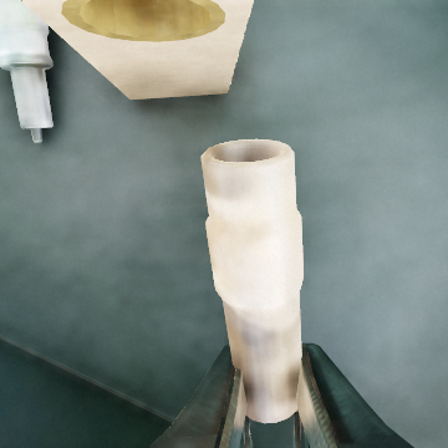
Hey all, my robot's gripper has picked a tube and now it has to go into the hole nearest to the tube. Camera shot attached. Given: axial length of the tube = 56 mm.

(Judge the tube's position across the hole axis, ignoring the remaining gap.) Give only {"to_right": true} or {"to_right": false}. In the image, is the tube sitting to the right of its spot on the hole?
{"to_right": true}
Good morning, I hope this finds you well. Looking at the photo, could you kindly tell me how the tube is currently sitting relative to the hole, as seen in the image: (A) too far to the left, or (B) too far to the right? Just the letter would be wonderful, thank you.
B
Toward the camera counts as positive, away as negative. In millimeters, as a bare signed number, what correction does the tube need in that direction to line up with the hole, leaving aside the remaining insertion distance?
-2
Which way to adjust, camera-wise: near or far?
Far.
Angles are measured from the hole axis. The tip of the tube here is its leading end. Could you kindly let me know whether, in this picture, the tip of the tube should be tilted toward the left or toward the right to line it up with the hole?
The tip should be tilted toward the right.
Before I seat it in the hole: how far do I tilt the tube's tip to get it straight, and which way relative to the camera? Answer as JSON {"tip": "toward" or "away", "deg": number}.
{"tip": "away", "deg": 19}
